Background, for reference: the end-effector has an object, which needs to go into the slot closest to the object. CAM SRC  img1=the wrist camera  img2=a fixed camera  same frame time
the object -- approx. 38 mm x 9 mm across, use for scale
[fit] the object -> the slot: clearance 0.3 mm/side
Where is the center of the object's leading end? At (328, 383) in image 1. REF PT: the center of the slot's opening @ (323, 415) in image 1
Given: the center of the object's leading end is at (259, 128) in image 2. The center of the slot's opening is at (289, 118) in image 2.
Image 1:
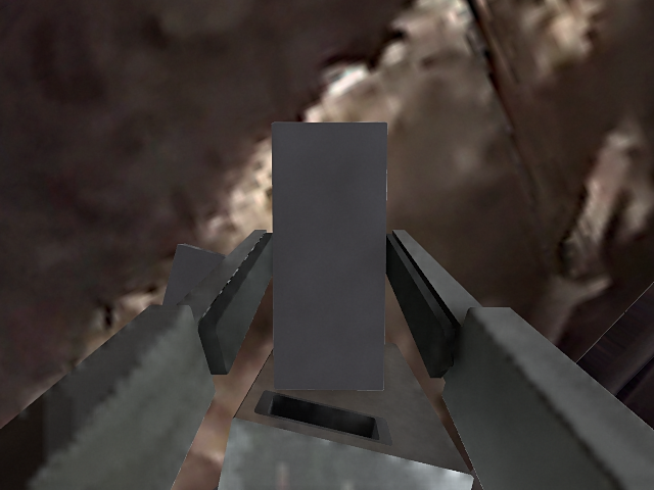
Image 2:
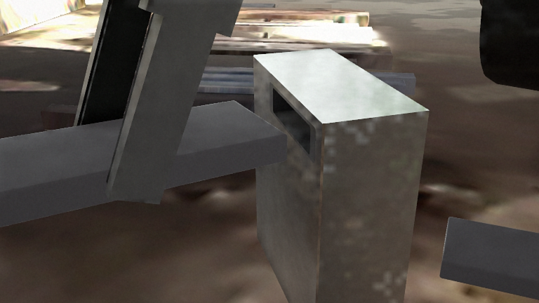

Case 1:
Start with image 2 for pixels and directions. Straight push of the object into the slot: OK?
No. Swing the object's rear end 4 degrees up in the image and 11 degrees away from the camera, pivoting on its leading end. Shift the object 1.9 mm up in the image. Then push it straight in.
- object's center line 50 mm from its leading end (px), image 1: (329, 244)
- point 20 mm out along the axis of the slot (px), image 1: (335, 361)
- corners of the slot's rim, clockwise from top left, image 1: (274, 394), (375, 418), (380, 440), (266, 413)
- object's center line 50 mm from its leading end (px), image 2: (106, 157)
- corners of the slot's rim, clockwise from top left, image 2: (272, 87), (310, 126), (309, 155), (273, 112)
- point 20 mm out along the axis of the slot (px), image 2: (231, 125)
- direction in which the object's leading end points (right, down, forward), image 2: [0.88, -0.19, 0.44]
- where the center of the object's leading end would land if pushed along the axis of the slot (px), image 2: (290, 124)
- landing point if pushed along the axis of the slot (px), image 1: (322, 411)
